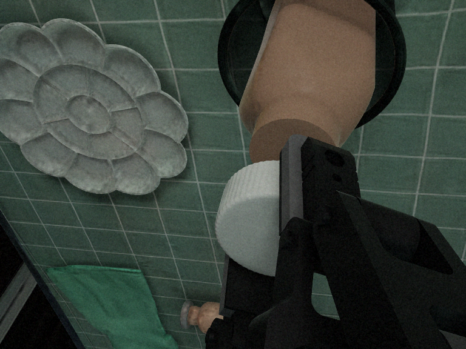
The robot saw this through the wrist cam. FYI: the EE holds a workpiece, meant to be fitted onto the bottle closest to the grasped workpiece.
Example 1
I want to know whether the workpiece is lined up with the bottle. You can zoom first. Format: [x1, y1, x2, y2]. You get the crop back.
[170, 90, 360, 280]
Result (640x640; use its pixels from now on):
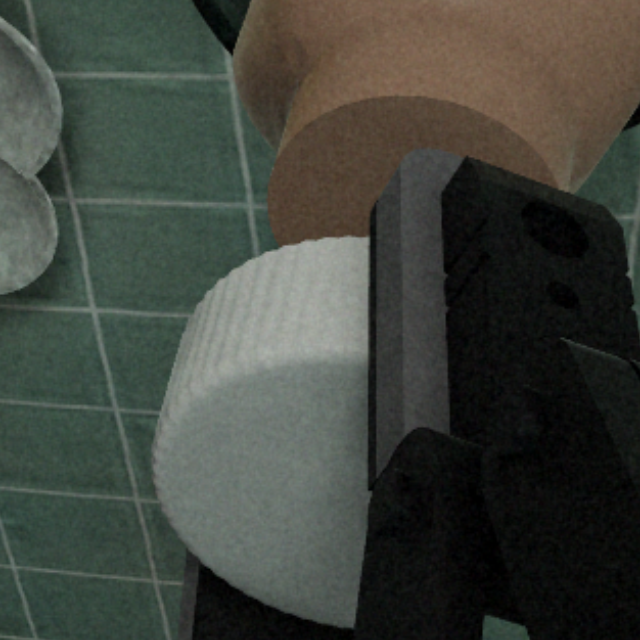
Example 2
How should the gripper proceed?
Shift the workpiece 2.1 mm away from the viewer. Then slide it straight on.
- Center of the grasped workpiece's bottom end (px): (375, 389)
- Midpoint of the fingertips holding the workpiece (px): (383, 389)
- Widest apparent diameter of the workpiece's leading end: 405 px
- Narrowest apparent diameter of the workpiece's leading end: 284 px
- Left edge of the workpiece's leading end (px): (179, 352)
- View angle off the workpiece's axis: 45 degrees
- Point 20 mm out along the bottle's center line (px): (390, 337)
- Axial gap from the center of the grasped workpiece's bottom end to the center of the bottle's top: 30.0 mm
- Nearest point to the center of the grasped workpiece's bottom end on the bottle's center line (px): (377, 404)
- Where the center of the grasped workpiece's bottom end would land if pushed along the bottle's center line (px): (412, 203)
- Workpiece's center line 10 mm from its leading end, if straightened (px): (361, 462)
